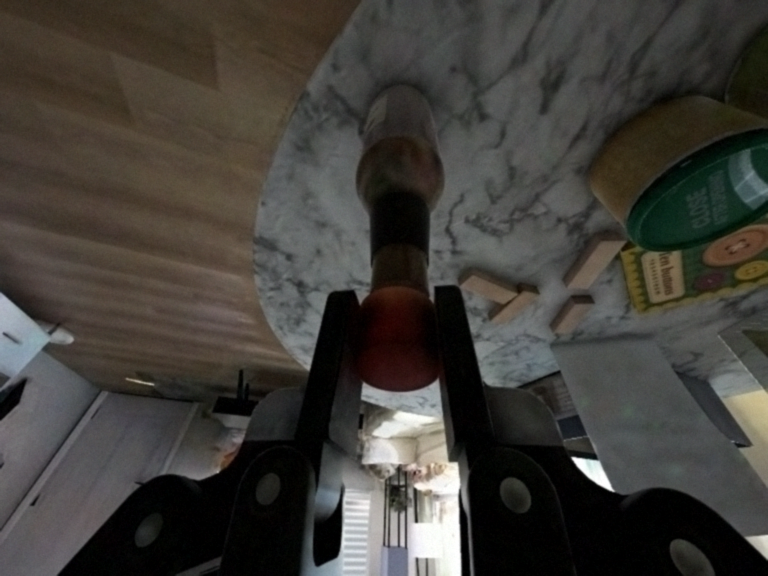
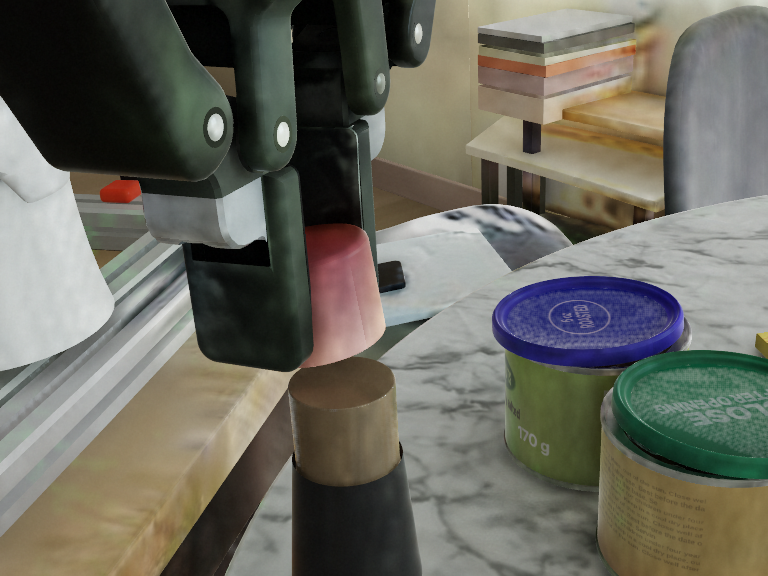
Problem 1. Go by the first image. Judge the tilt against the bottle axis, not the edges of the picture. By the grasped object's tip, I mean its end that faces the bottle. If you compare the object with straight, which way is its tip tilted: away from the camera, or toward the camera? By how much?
Away from the camera, 9 degrees
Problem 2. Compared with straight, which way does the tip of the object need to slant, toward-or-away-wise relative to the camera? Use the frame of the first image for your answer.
Toward the camera
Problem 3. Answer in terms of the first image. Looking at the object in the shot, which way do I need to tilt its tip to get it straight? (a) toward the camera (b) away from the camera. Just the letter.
a
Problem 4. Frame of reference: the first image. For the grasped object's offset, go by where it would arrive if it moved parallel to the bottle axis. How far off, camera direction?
3.1 mm too close to the camera.
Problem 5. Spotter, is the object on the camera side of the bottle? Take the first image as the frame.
Yes
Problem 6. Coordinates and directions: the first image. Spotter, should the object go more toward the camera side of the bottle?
No
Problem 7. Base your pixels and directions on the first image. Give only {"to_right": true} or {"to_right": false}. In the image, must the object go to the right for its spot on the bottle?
{"to_right": true}
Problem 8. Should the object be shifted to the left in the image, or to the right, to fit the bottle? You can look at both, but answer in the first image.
It should be shifted to the right.
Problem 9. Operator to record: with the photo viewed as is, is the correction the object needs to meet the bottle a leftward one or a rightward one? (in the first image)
Rightward
